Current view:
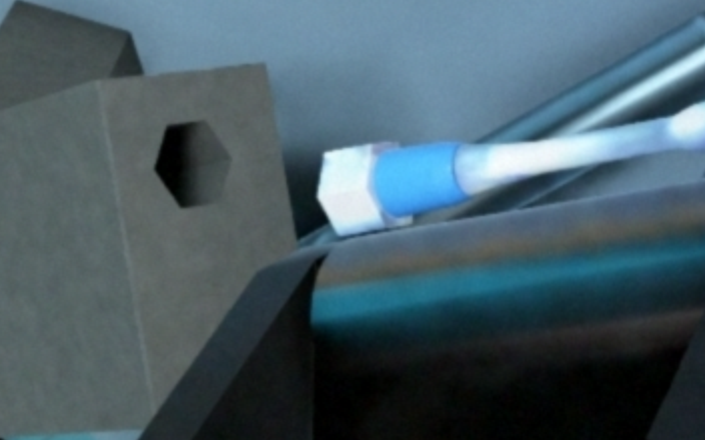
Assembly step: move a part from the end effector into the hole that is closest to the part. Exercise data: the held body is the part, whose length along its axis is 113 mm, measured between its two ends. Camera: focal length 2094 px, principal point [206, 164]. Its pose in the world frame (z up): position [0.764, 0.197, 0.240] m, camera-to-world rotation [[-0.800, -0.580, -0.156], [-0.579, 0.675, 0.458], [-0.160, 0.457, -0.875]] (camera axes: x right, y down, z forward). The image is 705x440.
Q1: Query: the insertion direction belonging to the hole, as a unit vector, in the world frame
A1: [0.25, 0.79, -0.56]
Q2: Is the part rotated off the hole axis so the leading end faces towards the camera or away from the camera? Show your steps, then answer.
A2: If it were straight, the part would be seen about 39° from end-on
It's seen about 55° from end-on
Its back end leans 55 - 39 = 16° away from the camera, so its leading end points towards the camera
Answer: towards
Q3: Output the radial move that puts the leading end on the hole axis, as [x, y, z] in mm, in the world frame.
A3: [5.6, -2.8, -1.5]
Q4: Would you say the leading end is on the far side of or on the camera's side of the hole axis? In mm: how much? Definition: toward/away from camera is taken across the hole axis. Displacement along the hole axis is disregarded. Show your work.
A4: Leading end at [343, 193], hole at [193, 164]
Gap along the axis ≈ 22.0 mm
Pushed straight in, it lands at [217, 218]
Its miss has a component of 11.7 px away from the camera
Scale that way ≈ 7.58 px/mm
Offset = 11.7 / 7.58 = 1.5 mm
Answer: 1.5 mm to the far side
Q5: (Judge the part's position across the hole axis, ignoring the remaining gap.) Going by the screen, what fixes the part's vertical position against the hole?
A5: Bring it higher
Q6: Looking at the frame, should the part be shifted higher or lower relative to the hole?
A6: Higher
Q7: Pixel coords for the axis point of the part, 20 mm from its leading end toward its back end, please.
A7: [516, 161]
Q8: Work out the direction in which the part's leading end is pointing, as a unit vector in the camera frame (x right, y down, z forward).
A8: [-0.77, 0.16, 0.62]
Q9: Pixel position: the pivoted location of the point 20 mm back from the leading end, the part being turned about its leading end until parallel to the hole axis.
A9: [478, 166]
